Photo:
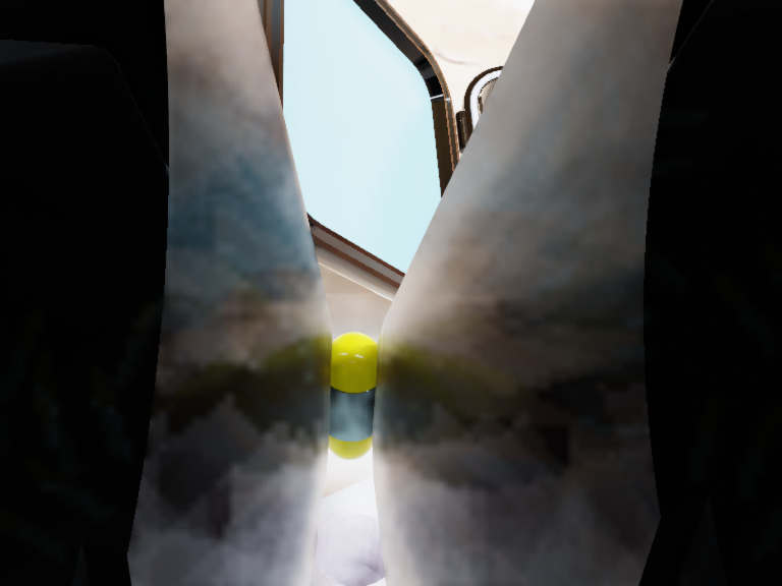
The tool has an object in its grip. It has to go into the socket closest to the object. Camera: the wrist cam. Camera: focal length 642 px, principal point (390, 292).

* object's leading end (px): (349, 452)
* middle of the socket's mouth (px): (355, 548)
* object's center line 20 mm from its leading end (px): (354, 348)
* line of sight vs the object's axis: 45°
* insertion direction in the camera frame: [-0.09, 0.85, 0.52]
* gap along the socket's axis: 13.2 mm
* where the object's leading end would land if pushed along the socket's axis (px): (344, 509)

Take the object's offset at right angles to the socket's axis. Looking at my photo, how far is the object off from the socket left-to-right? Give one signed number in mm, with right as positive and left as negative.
-2.3 mm

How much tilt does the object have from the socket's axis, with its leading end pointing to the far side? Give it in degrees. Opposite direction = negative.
0

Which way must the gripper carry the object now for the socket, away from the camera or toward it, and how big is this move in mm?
Toward the camera, 7.2 mm.

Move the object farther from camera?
No
